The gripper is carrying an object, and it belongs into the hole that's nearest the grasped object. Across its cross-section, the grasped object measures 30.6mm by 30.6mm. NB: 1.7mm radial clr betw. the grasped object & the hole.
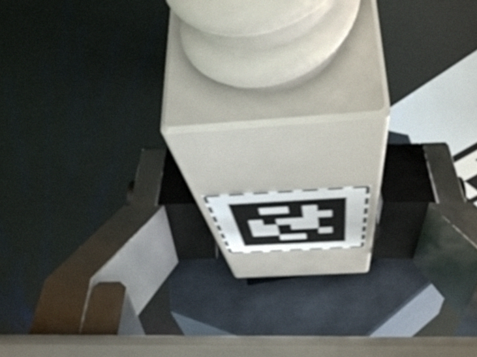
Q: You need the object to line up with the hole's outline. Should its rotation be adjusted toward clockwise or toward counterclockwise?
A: It should be adjusted toward counterclockwise.
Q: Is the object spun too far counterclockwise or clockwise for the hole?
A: Clockwise
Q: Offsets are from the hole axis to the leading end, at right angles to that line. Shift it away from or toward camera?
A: Away
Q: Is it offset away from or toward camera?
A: Toward
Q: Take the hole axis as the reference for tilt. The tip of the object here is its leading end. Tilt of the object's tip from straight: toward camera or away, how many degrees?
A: Away, 7°
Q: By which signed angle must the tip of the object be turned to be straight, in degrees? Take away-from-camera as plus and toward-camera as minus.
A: -7°
